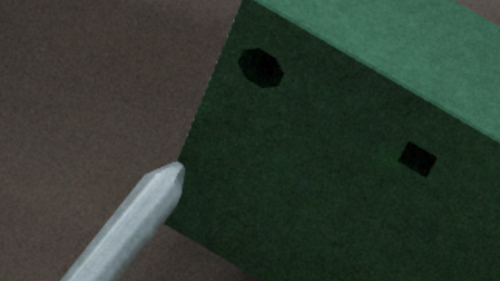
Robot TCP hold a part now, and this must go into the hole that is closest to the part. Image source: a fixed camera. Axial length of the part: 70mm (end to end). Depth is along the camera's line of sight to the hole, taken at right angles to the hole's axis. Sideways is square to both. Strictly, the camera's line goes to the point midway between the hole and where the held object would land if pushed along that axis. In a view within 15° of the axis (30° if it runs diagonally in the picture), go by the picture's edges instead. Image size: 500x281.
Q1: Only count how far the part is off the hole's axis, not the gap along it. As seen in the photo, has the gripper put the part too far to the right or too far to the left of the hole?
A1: It has put it too far to the left.
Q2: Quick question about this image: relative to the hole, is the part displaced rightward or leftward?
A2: It's displaced leftward.
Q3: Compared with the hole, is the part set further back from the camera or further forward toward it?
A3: Further forward
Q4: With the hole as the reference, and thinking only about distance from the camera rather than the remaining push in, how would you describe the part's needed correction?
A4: Further from the camera
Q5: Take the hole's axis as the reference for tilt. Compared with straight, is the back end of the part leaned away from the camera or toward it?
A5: Toward the camera
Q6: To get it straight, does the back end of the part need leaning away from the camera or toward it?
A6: Away from the camera
